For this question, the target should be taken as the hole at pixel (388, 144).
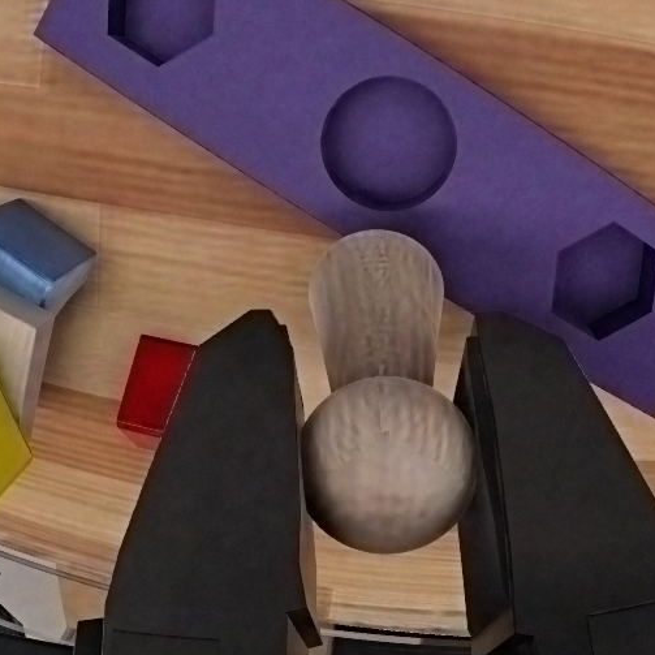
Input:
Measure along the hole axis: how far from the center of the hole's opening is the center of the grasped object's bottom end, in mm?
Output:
Unclear when looking along the axis: roughly 14 to 29 mm. A look from the side would settle it.
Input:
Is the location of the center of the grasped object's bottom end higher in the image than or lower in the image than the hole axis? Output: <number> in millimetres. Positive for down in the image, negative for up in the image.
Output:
23
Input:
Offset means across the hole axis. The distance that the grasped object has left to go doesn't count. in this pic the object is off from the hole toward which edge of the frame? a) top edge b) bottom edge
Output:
b
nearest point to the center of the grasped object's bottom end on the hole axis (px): [388, 161]
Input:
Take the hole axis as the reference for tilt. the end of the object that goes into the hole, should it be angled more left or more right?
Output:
right
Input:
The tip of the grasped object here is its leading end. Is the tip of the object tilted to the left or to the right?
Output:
The tip is tilted to the left.
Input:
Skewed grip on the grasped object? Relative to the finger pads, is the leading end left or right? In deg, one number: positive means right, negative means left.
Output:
2
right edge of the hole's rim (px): [457, 144]
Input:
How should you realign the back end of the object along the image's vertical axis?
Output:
Tilt it up
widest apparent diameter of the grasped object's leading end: 134 px
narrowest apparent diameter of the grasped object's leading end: 122 px
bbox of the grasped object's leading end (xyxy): [308, 228, 443, 351]
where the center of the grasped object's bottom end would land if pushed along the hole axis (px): [378, 253]
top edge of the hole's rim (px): [389, 75]
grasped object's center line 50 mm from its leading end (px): [386, 464]
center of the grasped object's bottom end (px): [376, 292]
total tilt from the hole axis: 4°
